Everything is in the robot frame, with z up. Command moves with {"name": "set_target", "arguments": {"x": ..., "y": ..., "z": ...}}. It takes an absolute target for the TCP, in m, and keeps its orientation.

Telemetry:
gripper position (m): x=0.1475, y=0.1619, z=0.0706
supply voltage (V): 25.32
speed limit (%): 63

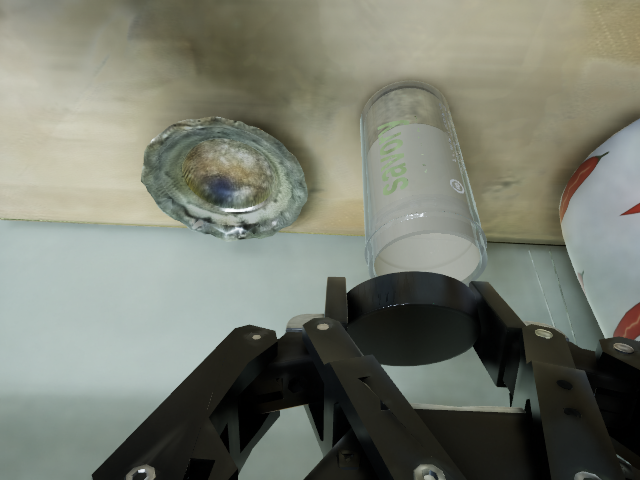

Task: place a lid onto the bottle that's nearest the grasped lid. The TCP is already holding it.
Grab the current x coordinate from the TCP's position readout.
0.1475 m
